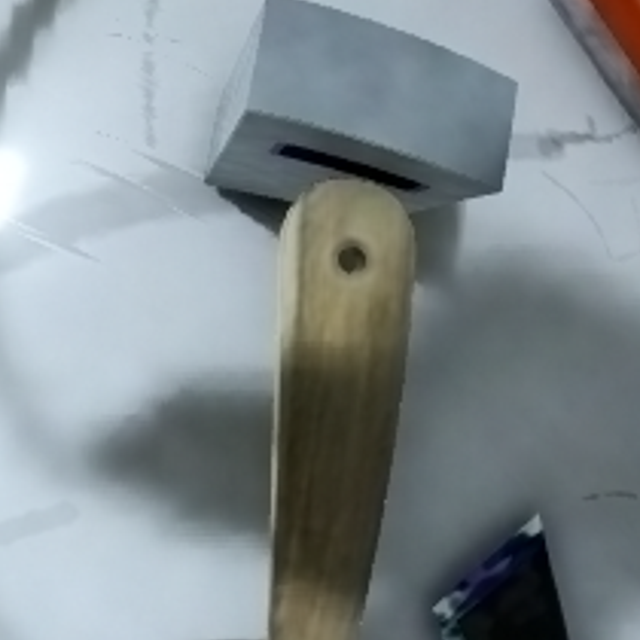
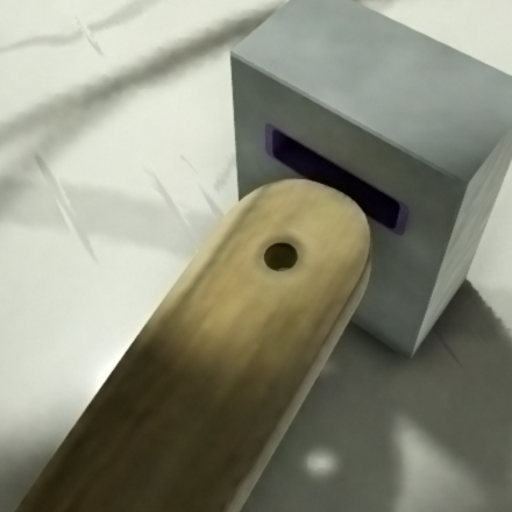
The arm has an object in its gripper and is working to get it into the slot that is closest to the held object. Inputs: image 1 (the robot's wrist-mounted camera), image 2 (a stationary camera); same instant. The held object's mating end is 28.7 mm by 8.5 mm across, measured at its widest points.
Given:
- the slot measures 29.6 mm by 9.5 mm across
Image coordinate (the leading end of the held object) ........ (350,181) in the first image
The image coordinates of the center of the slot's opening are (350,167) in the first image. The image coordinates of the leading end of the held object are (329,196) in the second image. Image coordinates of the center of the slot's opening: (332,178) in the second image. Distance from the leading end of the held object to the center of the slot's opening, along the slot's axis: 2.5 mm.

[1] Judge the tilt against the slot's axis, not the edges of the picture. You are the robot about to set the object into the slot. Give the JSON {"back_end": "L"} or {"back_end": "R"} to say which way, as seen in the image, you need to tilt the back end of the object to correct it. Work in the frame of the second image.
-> {"back_end": "L"}
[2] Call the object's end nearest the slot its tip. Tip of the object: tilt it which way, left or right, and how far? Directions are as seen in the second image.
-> 7.8° to the right
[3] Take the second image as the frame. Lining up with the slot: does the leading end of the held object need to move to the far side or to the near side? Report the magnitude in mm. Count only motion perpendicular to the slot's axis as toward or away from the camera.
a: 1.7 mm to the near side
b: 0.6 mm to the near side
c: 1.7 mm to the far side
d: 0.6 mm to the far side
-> a
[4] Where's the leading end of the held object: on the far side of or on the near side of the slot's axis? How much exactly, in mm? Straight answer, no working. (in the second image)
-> far side, 1.7 mm
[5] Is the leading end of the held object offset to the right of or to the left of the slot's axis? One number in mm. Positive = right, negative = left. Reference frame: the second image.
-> 1.9
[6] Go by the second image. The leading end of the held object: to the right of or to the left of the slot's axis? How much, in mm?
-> right, 1.9 mm
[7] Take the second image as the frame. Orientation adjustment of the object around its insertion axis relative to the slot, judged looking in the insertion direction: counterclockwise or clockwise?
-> clockwise
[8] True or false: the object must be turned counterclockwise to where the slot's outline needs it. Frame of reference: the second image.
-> False
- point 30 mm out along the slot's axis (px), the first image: (326,296)
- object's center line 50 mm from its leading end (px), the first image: (338,400)
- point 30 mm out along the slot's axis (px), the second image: (233,287)
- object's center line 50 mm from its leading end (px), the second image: (184,425)
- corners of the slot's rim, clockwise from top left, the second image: (272,127), (400,203), (394,231), (272,156)
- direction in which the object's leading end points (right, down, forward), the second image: [0.51, -0.65, 0.57]
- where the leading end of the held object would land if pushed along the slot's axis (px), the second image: (336,188)
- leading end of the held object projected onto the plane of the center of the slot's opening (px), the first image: (352,171)
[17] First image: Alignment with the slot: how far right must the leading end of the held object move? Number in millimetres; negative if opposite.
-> -0.5
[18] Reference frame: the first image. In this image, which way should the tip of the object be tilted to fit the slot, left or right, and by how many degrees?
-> Right, 7.7 degrees
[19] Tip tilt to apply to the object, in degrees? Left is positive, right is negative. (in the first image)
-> -7.7°
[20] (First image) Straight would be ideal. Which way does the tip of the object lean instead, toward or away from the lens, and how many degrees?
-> Toward the lens, 2.8°
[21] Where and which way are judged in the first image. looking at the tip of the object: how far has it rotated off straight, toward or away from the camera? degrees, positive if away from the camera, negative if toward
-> -2.8°
